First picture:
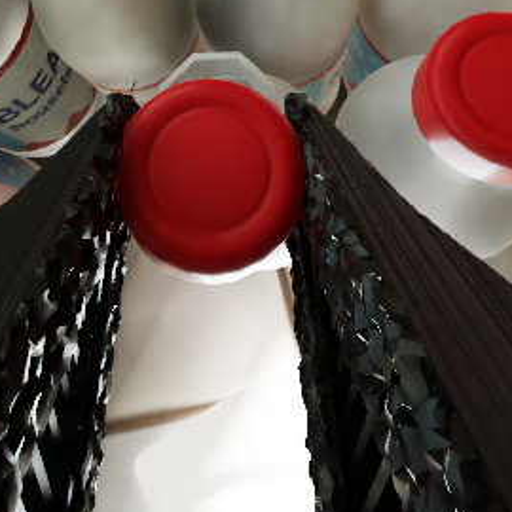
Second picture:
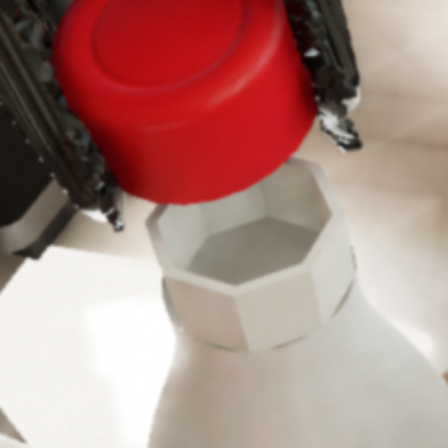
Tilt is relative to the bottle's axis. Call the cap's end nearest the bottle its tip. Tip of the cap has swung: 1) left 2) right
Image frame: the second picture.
2
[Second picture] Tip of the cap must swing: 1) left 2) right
1
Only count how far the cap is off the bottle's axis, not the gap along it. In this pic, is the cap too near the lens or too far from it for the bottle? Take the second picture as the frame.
Too far
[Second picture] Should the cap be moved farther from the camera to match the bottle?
No
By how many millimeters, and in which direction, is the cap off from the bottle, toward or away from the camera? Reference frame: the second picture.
14 mm away from the camera
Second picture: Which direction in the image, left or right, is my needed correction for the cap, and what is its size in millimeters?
Right, 1 mm
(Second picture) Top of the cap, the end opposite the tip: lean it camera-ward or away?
Away
